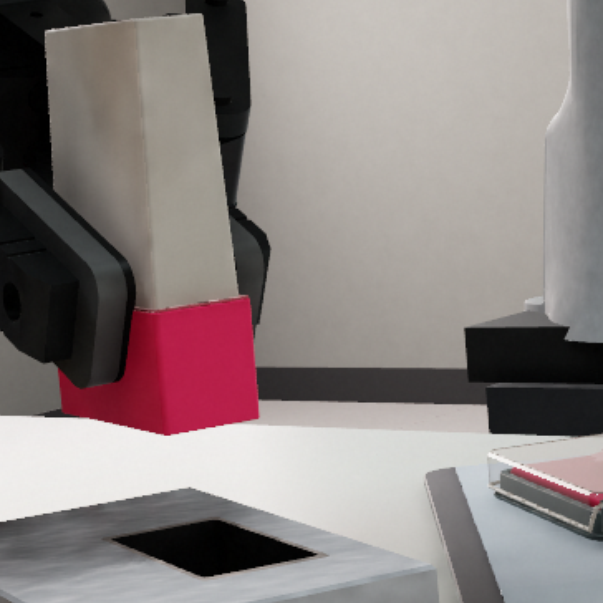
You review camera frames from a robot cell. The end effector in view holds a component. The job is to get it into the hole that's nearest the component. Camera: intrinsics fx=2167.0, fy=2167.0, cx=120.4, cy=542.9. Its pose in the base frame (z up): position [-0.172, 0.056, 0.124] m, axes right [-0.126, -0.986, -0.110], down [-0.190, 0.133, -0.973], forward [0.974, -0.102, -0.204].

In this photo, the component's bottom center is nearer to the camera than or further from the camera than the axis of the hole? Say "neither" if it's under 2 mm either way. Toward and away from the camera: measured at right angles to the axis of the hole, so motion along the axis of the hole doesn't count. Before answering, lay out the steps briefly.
Bottom at (157,415), hole at (210,546)
Gap along the axis ≈ 21.0 mm
Pushed straight in, it lands at (171,540)
Its miss has a component of 10.4 px further from the camera
Scale that way ≈ 1.26 px/mm
Offset = 10.4 / 1.26 = 8.3 mm
So: Further

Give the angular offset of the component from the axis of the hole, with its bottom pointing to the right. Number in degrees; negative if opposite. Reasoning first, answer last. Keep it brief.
Bottom at (157,415)
50 mm back along its center line: (128,106)
If it were straight, that would be at (124,106)
The difference has a component of 4.8 px to the right
At about 6.29 px/mm, that's 4.8 / 6.29 = 0.8 mm
Its upper end leans asin(0.8 / 50) = 1° that way, so its bottom points to the left
So: -1

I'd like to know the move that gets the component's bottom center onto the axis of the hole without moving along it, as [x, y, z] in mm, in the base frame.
[-9.0, -5.1, 0.0]

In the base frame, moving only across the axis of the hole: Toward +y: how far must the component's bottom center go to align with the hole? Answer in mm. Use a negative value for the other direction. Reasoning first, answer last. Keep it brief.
Move to the right ≈ 6.3 mm, along [-0.14, -0.99, 0.00]
Move further from the camera ≈ -8.3 mm, along [0.99, -0.14, 0.00]
y: 6.3 × -0.99 + -8.3 × -0.14 = -5.1 mm
So: -5.1

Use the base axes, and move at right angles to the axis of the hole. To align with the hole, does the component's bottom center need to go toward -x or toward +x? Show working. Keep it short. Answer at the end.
Move to the right ≈ 6.3 mm, along [-0.14, -0.99, 0.00]
Move further from the camera ≈ -8.3 mm, along [0.99, -0.14, 0.00]
x: 6.3 × -0.14 + -8.3 × 0.99 = -9.1 mm
So: -x

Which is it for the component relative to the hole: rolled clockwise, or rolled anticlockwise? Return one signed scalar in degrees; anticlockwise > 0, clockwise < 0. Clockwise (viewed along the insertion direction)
6

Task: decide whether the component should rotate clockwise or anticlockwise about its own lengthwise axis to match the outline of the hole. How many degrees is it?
Clockwise, 6°

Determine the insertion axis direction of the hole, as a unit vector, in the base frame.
[0.00, 0.00, -1.00]

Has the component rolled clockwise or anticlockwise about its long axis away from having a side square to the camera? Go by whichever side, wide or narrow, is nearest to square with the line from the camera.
Anticlockwise
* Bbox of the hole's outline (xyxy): [109, 519, 320, 578]
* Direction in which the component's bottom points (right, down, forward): [0.10, 0.97, 0.22]
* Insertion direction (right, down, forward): [0.11, 0.97, 0.20]
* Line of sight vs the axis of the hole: 78°
